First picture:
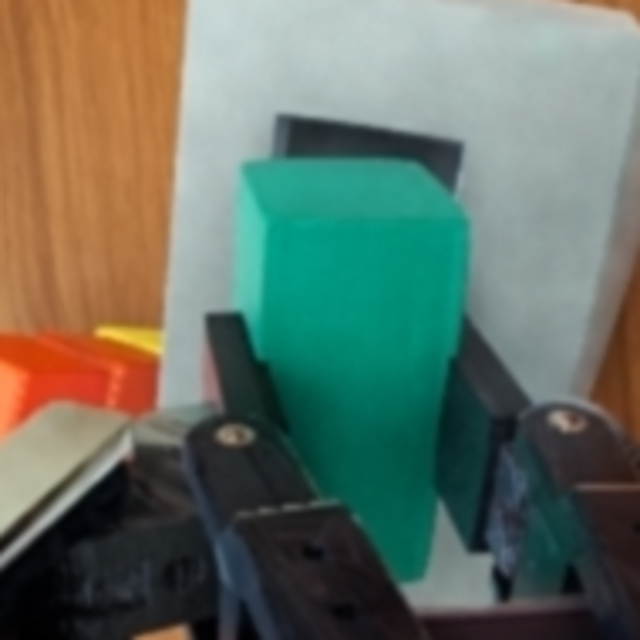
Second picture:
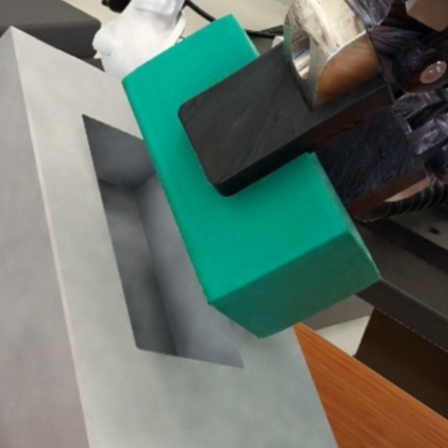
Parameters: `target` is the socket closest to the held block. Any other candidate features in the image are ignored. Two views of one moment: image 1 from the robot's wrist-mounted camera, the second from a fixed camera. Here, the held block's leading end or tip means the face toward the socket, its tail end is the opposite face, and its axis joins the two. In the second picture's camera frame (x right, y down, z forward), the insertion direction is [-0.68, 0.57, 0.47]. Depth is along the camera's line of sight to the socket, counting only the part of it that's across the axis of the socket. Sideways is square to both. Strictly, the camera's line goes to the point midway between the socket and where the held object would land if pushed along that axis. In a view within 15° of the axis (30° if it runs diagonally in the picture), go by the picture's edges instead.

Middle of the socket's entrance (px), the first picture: (344, 301)
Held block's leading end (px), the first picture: (317, 334)
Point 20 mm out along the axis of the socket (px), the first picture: (328, 352)
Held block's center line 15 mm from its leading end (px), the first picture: (334, 375)
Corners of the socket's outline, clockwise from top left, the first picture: (273, 111), (467, 142), (405, 471), (236, 438)
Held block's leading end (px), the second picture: (188, 206)
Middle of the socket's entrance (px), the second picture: (158, 235)
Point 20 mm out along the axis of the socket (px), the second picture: (220, 185)
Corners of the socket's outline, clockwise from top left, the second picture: (79, 112), (175, 153), (245, 369), (136, 348)
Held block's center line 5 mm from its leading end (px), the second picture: (207, 194)
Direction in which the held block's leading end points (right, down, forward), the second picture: [-0.85, 0.49, 0.20]
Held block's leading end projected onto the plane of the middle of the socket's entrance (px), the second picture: (151, 236)
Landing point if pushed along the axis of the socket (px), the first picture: (328, 304)
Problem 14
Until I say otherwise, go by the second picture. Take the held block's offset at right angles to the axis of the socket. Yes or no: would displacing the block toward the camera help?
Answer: No
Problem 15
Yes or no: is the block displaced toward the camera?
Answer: Yes
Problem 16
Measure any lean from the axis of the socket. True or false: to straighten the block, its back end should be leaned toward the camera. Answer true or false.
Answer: true
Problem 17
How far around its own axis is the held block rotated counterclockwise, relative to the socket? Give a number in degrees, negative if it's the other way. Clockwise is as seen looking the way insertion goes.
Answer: 4
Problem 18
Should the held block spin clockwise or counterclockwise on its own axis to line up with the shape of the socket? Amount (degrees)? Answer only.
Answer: Clockwise, 4°
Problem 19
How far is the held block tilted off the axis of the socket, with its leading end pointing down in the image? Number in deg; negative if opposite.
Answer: -9
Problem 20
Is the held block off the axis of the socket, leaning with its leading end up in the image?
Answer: Yes
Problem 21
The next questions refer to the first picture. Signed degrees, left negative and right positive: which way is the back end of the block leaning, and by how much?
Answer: +18°
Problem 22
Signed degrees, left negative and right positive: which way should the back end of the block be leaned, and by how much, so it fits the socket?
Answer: -18°
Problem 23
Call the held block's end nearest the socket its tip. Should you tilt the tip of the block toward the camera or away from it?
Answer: toward
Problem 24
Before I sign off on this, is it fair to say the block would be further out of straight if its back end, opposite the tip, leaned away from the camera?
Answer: No
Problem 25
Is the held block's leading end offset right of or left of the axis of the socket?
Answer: Left
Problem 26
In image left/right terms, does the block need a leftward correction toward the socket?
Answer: No
